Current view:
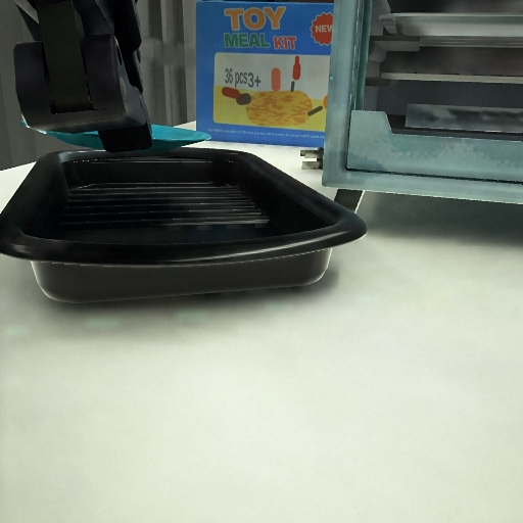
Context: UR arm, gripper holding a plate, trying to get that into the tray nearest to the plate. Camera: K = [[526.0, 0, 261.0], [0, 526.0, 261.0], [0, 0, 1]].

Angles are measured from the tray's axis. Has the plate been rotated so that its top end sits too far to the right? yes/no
yes
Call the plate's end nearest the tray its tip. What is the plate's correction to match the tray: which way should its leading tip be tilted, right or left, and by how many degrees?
Right, 4 degrees
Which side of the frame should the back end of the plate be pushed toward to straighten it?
Left
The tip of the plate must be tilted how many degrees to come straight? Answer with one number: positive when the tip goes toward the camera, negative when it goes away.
-2°
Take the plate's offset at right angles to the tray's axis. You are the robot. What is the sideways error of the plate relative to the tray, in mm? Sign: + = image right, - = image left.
-26.0 mm
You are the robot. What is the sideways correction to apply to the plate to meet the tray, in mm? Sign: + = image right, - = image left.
+26.0 mm
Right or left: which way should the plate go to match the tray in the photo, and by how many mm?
Right, 26.0 mm
